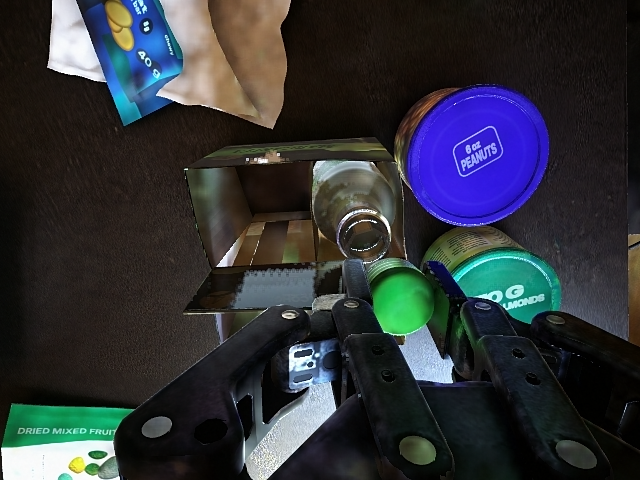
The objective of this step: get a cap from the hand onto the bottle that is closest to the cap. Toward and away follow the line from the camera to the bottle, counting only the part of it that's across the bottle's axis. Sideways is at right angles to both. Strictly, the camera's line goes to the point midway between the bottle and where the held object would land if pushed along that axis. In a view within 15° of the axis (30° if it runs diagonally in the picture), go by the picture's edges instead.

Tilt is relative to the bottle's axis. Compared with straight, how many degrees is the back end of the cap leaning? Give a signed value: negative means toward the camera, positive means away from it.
-12°
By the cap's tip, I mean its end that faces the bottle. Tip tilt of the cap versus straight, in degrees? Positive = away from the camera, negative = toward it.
+12°
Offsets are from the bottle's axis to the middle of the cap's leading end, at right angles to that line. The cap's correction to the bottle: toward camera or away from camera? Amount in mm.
Toward camera, 12 mm.
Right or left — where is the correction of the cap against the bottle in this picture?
Left
